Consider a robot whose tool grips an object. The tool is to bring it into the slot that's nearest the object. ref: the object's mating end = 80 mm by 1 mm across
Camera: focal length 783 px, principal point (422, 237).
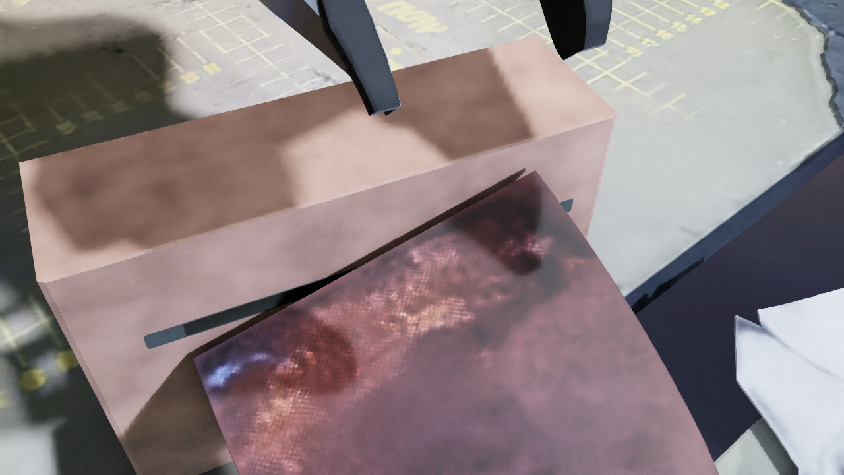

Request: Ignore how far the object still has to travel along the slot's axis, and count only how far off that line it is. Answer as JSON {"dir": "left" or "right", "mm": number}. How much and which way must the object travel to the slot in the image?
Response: {"dir": "right", "mm": 1.3}
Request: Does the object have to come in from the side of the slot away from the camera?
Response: No
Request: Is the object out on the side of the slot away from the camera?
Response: No
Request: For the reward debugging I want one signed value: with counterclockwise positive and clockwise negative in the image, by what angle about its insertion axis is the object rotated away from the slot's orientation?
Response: 17.2°
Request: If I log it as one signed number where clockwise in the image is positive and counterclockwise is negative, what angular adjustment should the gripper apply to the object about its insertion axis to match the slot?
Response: 17.2°
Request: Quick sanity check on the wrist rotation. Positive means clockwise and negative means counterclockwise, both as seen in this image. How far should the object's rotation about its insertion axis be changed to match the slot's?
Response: 17.2°
